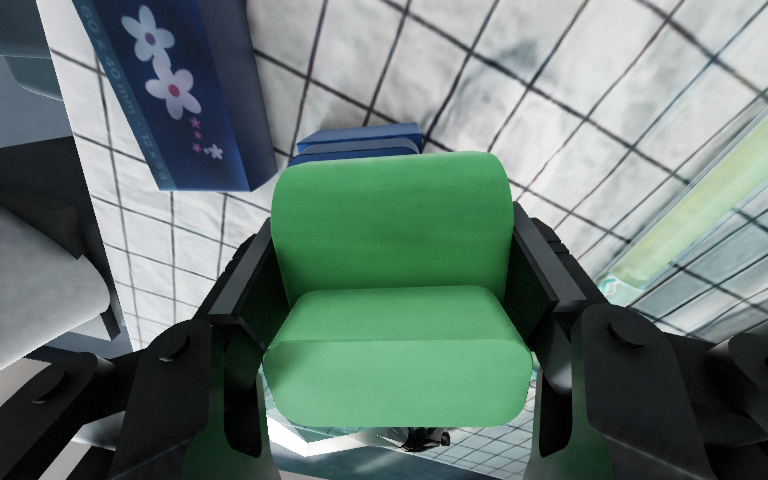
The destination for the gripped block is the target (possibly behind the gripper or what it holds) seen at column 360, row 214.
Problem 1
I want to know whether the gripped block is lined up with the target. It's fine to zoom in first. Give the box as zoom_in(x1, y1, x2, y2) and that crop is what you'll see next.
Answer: zoom_in(190, 90, 580, 480)
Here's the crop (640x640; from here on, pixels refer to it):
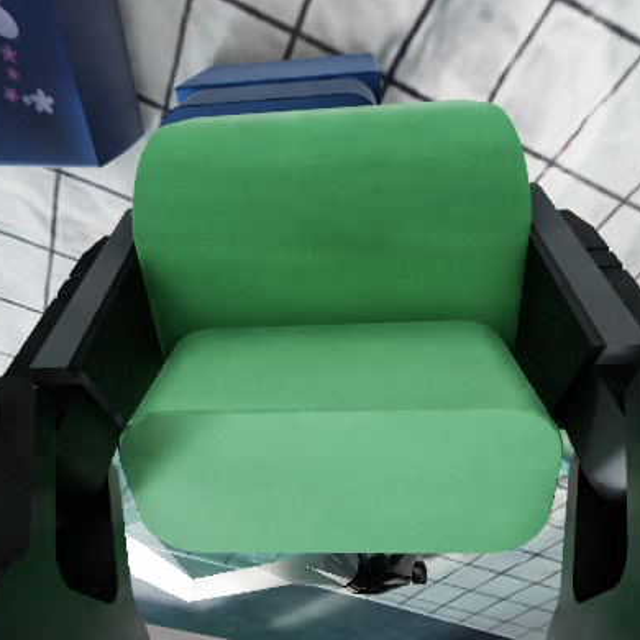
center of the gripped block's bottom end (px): [333, 237]
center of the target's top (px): [279, 203]
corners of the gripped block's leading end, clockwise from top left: [191, 117], [467, 98], [452, 337], [231, 344]
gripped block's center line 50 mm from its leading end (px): [330, 363]
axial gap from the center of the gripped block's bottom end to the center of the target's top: 19.2 mm
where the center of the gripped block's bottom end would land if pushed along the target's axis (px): [335, 203]
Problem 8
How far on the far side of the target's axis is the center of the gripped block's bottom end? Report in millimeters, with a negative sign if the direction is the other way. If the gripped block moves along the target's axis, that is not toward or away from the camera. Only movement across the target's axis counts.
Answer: -3.3
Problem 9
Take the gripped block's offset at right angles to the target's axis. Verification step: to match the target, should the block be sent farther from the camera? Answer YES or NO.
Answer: YES
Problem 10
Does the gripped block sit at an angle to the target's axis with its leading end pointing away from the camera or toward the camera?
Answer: away
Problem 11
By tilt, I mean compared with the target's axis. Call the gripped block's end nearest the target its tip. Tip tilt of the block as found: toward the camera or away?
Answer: As found, the tip is tilted 10.7° away from the camera.
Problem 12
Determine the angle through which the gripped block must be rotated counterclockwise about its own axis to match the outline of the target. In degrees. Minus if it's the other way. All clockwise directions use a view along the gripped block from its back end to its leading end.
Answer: 0.3
